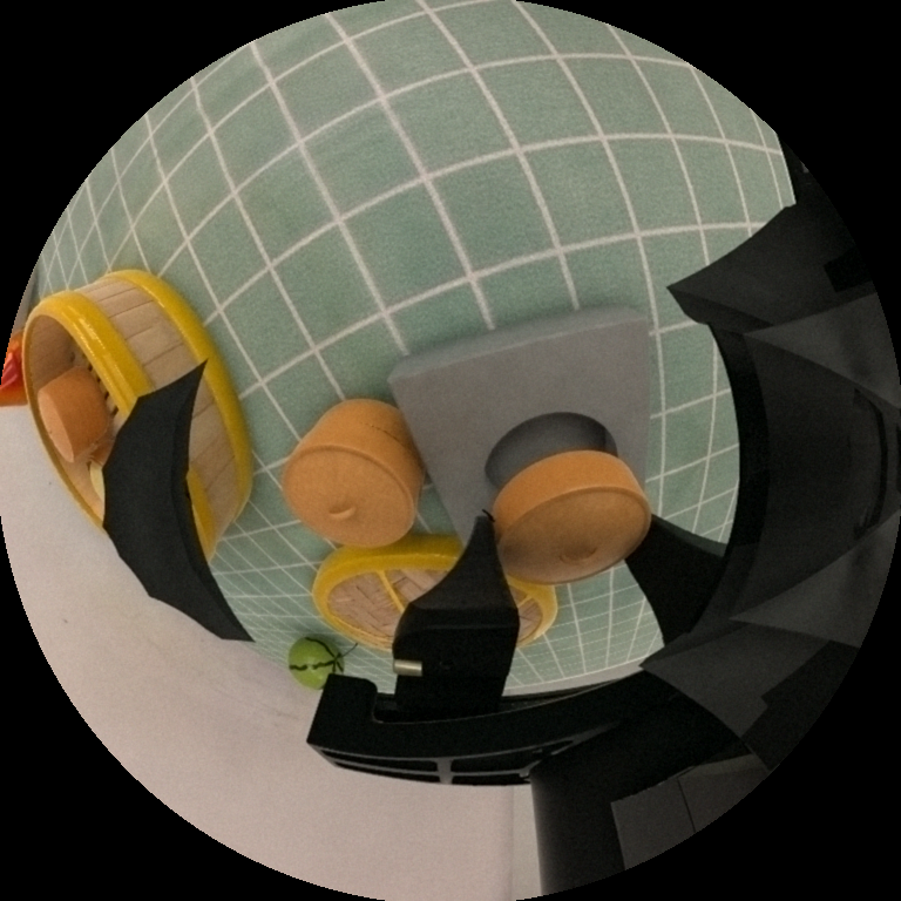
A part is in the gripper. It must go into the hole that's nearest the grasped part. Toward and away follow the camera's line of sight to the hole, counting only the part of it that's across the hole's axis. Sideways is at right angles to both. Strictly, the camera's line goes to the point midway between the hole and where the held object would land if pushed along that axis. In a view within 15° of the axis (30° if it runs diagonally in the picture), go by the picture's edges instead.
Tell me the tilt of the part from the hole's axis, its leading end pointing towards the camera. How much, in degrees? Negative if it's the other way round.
3
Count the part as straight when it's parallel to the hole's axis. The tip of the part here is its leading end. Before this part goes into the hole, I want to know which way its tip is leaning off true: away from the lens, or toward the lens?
Toward the lens
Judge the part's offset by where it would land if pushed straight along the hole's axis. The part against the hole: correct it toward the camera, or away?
toward the camera
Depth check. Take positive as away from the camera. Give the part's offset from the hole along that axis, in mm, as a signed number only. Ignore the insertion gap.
+4
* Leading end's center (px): (566, 510)
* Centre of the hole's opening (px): (553, 474)
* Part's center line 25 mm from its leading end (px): (581, 561)
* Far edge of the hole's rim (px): (567, 517)
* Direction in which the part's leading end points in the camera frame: [0.02, -0.61, 0.80]
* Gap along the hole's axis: 19 mm
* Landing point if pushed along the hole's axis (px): (556, 480)
